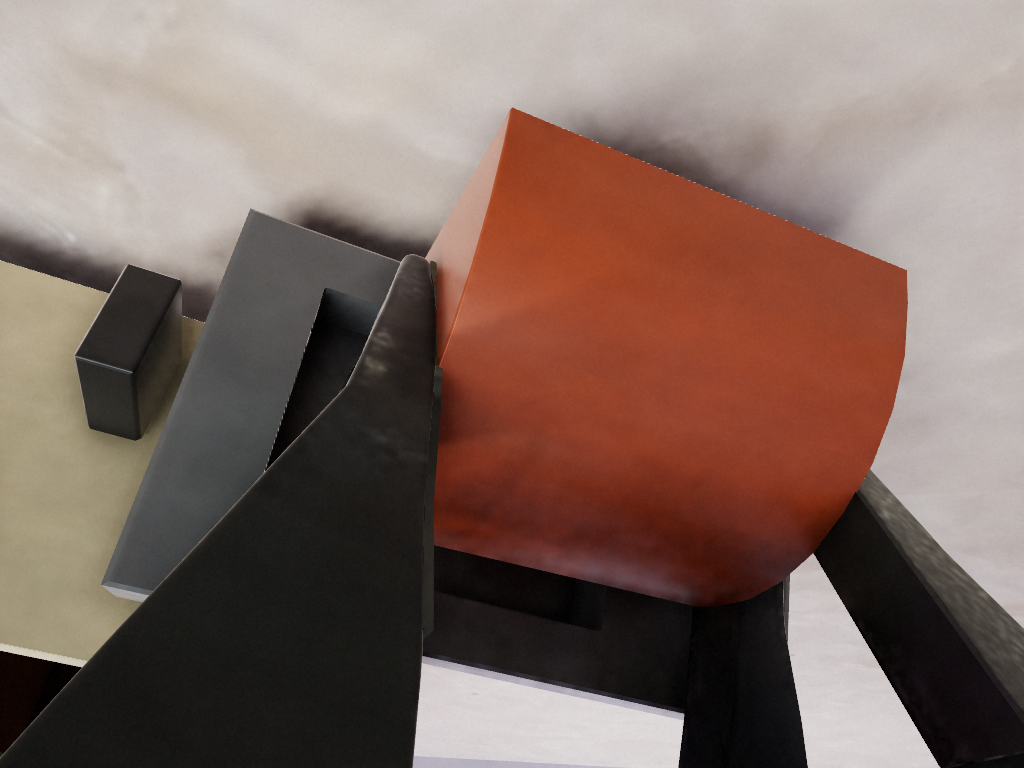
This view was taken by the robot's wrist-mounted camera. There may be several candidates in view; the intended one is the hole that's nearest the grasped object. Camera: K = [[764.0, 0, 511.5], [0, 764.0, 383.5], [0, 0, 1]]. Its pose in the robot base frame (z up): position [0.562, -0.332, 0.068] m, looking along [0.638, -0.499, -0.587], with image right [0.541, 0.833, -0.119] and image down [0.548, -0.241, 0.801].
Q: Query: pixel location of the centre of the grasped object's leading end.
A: (559, 438)
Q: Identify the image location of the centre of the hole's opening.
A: (461, 457)
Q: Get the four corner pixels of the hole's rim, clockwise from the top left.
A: (325, 287), (632, 390), (601, 632), (240, 543)
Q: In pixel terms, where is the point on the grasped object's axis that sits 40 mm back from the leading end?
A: (715, 348)
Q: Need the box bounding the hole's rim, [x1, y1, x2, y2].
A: [240, 287, 632, 632]
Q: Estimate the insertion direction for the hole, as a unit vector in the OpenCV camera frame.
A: [-0.35, 0.33, 0.88]
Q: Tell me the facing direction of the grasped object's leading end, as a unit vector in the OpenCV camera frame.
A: [-0.36, 0.30, 0.89]
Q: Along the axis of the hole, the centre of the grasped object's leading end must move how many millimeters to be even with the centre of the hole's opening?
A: 10.0 mm
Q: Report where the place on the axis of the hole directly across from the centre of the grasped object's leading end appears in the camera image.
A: (481, 440)
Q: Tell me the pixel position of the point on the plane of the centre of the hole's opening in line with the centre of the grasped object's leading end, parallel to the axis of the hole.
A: (535, 454)
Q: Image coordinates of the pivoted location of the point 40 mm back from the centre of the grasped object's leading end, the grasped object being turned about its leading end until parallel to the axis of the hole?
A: (711, 338)
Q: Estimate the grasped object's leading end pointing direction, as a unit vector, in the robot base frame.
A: [0.54, -0.81, -0.24]
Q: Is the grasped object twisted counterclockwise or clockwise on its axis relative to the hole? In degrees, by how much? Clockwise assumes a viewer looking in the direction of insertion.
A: Counterclockwise, 1.5°
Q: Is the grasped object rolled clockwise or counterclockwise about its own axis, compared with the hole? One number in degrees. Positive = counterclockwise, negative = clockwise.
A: 1.5
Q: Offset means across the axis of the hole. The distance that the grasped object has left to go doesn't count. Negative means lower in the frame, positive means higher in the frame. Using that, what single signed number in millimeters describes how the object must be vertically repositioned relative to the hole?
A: -1.7 mm
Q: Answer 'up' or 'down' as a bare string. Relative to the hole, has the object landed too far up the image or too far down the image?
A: up
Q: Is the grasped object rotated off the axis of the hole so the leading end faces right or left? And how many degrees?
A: Left, 0.6°
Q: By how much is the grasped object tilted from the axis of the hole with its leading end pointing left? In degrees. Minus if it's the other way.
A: 0.6
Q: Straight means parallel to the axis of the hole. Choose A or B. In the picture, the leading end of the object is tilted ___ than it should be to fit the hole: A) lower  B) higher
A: B
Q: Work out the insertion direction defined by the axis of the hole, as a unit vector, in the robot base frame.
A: [0.55, -0.81, -0.21]
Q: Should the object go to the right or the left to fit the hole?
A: It should go to the left.
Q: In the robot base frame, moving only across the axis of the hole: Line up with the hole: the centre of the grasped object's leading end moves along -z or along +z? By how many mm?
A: +z, 4.2 mm
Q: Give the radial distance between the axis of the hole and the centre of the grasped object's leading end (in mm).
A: 12.6 mm
